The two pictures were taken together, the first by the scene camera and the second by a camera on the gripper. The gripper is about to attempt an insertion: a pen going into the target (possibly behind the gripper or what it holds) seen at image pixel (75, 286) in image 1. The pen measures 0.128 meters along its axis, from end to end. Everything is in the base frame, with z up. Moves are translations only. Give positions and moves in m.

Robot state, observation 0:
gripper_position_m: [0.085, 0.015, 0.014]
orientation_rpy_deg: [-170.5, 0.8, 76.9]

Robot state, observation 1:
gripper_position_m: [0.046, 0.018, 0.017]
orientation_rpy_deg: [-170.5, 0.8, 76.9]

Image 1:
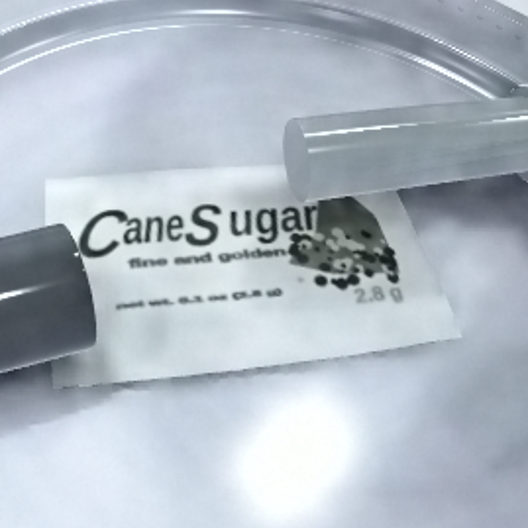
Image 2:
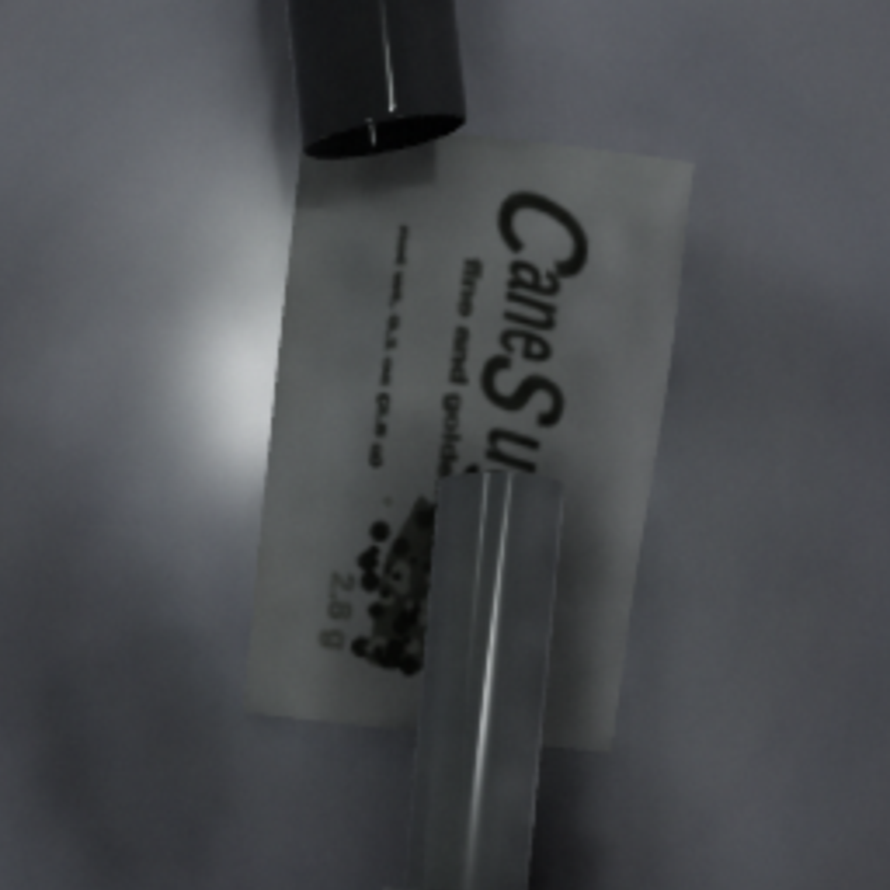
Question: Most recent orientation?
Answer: [-170.5, 0.8, 76.9]

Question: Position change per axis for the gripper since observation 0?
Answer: [-0.039, 0.003, 0.003]

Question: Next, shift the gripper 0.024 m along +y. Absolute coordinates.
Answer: [0.046, 0.042, 0.017]
